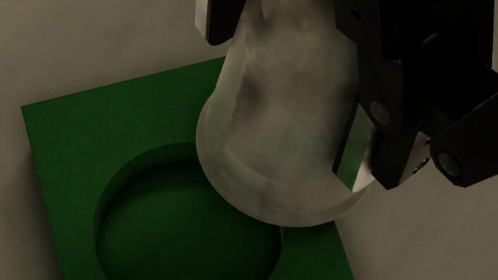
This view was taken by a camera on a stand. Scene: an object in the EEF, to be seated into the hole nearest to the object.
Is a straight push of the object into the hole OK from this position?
No. Tilt the object's rear end 10° to the left and 8° nearer to the camera, pivoting on its lower end. Shift the object 23 mm to the left and 18 mm nearer to the camera. Then push it straight in.
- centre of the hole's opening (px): (187, 228)
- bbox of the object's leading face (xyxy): [194, 74, 373, 228]
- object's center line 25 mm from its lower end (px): (307, 91)
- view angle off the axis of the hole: 22°
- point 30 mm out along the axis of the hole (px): (185, 177)
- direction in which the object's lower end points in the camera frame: [-0.14, 0.57, 0.81]
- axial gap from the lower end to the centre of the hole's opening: 9 mm
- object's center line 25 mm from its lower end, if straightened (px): (289, 102)
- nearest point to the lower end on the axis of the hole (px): (187, 213)
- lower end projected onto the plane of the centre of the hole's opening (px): (283, 165)
